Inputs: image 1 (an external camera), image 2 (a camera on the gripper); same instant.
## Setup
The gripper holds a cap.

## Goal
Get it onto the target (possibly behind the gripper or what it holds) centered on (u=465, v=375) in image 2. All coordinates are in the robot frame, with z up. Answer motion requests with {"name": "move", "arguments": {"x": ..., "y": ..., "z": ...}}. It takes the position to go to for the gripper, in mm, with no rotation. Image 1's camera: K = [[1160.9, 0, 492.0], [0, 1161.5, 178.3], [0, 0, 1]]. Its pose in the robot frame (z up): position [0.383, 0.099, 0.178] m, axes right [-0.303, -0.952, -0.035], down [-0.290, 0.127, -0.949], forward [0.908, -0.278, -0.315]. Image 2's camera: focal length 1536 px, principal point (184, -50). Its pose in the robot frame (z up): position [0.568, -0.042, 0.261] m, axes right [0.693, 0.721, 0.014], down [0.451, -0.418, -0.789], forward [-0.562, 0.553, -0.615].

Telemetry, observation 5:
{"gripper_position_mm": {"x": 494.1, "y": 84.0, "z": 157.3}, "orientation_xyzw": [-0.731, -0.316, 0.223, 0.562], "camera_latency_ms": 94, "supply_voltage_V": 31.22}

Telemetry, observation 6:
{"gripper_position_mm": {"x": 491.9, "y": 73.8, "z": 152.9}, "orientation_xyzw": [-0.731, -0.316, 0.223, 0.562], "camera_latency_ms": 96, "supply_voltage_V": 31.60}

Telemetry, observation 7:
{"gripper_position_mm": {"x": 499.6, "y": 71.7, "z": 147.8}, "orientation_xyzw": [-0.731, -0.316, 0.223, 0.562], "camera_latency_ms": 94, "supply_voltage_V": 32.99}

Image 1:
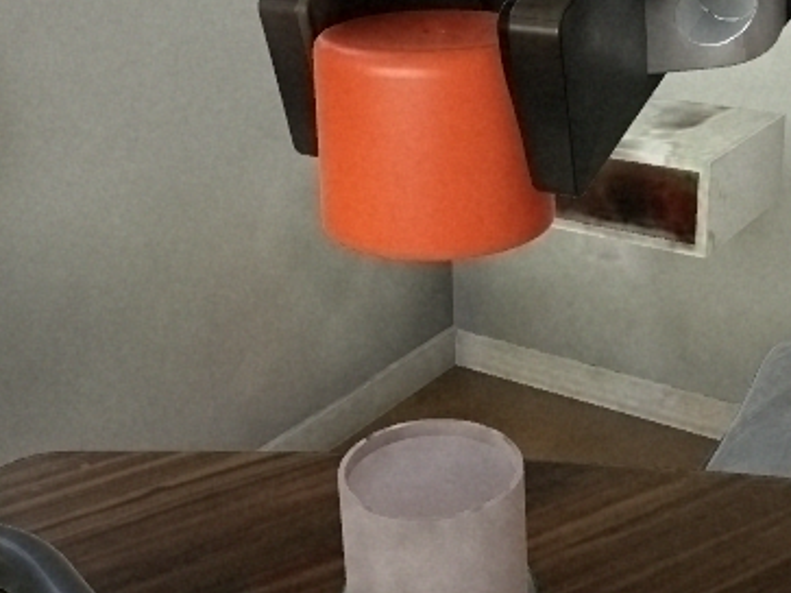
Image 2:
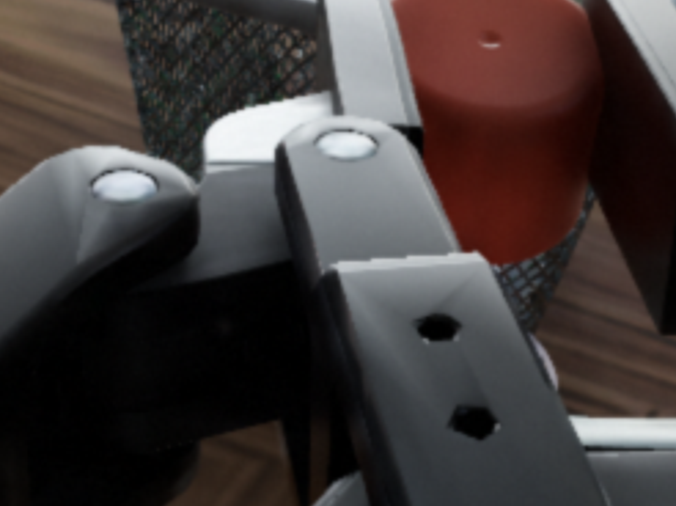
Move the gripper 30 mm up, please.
{"name": "move", "arguments": {"x": 499.6, "y": 71.7, "z": 177.8}}
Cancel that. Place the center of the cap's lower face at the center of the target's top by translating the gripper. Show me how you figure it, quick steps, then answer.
Now at {"x": 499.6, "y": 71.7, "z": 147.8}
Move by {"x": 3.9, "y": 1.8, "z": -34.3}
x: 499.6 + 3.9 = 503.5
y: 71.7 + 1.8 = 73.5
z: 147.8 - 34.3 = 113.5
Answer: {"name": "move", "arguments": {"x": 503.5, "y": 73.5, "z": 113.5}}
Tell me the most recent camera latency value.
94 ms
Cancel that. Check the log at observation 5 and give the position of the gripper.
{"x": 494.1, "y": 84.0, "z": 157.3}
